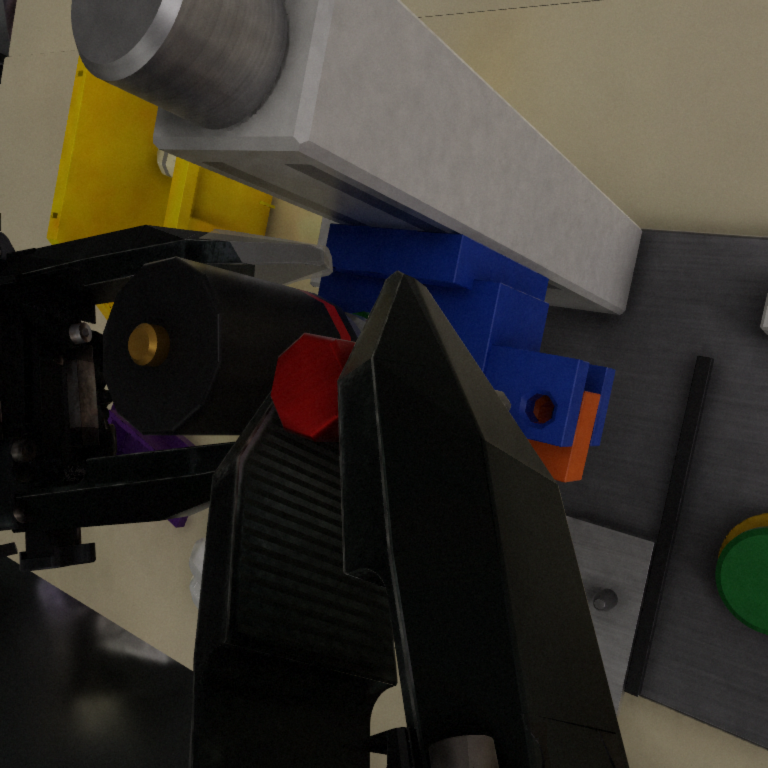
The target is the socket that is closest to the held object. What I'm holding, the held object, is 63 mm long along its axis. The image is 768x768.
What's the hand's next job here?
Swing the held object's back end 3.1 deg toward the camera, pivoting on its leading end. Shift the held object 4.3 mm away from the camera. Then push it straight in.
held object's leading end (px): (506, 405)
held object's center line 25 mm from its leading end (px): (444, 399)
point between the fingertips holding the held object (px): (353, 337)
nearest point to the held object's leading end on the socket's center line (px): (487, 403)
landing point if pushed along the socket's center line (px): (554, 410)
